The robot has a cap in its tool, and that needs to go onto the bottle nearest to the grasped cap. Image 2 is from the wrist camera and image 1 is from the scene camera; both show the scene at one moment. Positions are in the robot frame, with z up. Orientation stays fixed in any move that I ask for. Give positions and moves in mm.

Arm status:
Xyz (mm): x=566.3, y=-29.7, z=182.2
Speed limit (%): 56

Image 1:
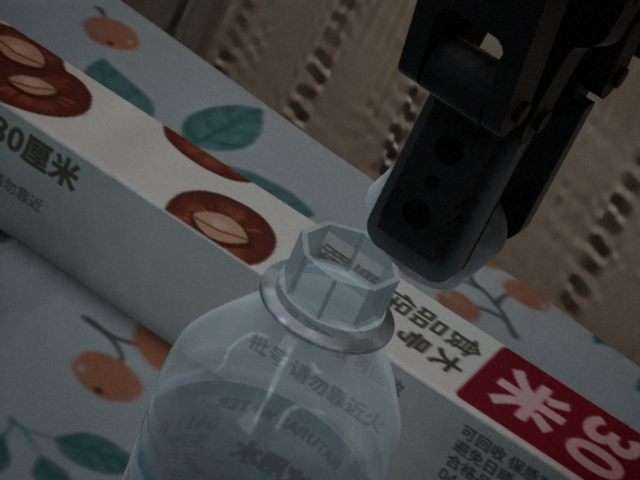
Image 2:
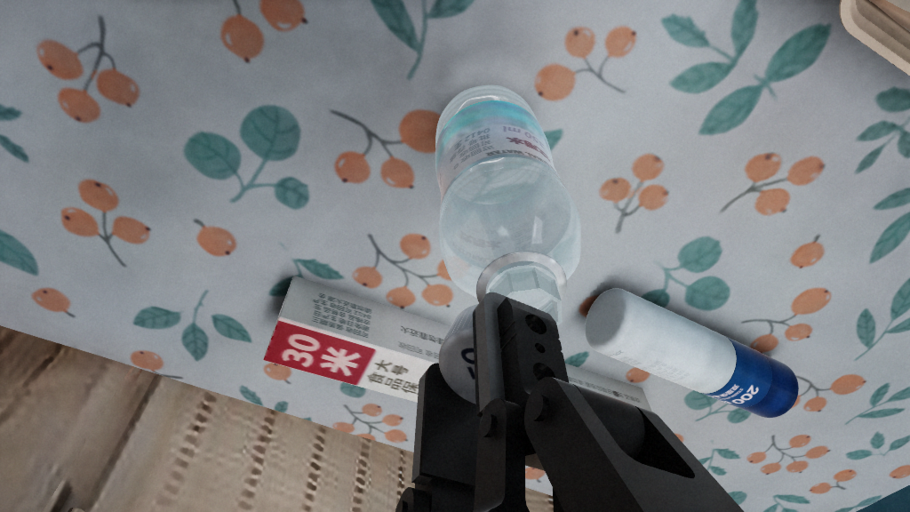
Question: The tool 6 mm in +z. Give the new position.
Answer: x=566.3, y=-29.7, z=188.2
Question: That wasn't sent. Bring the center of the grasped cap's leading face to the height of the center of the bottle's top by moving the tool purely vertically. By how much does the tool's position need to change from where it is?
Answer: x=0.0, y=0.0, z=-9.5
